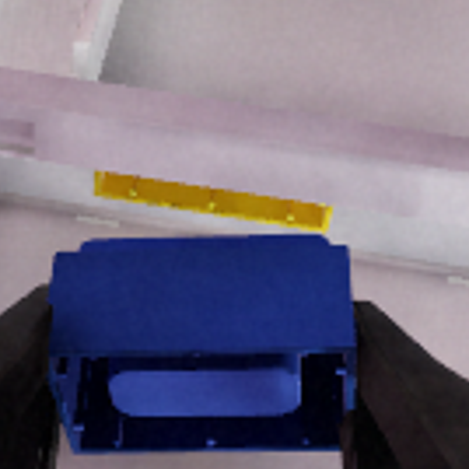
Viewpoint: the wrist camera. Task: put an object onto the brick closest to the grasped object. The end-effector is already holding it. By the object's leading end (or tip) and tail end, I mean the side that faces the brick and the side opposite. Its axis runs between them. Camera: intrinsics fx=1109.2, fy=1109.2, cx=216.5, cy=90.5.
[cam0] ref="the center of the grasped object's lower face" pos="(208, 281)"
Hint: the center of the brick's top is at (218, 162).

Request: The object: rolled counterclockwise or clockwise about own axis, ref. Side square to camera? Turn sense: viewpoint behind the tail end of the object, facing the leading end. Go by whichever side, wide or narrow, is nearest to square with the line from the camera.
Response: Counterclockwise
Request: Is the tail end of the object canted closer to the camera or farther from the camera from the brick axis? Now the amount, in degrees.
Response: Farther, 1°
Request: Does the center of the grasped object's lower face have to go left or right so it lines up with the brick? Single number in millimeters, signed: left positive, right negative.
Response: 2
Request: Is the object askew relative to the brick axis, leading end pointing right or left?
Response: Left
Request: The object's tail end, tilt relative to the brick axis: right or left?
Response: Right
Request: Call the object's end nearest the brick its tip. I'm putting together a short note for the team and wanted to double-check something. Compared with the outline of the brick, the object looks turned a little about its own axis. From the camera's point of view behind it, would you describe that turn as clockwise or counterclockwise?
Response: Counterclockwise
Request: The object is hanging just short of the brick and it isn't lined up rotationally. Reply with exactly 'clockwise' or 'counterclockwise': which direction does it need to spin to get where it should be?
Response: clockwise
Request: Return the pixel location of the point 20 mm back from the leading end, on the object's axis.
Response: (205, 383)
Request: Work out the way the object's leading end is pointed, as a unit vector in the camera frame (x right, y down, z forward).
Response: [0.03, -0.70, 0.71]
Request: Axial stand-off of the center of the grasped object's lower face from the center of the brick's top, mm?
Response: 27 mm
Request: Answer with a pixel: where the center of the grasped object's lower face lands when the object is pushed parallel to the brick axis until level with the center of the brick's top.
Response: (225, 168)
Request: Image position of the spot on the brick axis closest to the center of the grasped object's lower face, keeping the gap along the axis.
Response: (200, 275)
